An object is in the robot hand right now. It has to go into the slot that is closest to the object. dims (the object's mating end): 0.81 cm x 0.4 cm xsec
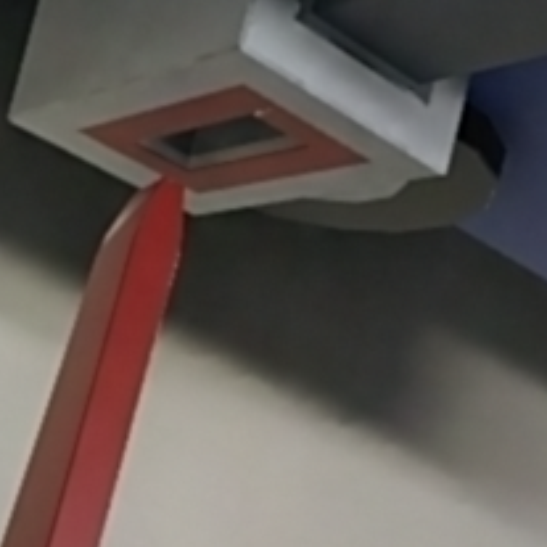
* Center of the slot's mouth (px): (218, 143)
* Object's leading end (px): (159, 189)
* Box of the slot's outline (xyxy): [144, 118, 299, 166]
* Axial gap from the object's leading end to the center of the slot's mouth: 6 mm
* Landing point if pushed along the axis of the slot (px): (178, 119)
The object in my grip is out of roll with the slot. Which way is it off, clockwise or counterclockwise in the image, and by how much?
Counterclockwise, by 16°.
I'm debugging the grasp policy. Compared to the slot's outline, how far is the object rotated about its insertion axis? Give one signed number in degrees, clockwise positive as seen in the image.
-16°
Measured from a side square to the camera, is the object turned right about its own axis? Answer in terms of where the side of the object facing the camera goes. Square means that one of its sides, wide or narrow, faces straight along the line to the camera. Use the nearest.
Yes
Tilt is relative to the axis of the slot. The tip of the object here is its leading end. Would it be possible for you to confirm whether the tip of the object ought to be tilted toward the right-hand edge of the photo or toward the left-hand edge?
It ought to be tilted toward the left-hand edge.
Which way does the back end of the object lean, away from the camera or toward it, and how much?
Toward the camera, 2 degrees.
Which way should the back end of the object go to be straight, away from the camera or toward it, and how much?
Away from the camera, 2 degrees.
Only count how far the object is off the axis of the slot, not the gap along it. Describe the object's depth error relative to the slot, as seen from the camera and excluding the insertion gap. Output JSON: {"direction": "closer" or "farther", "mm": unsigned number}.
{"direction": "closer", "mm": 3}
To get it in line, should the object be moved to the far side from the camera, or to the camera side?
To the far side from the camera, 3 mm.
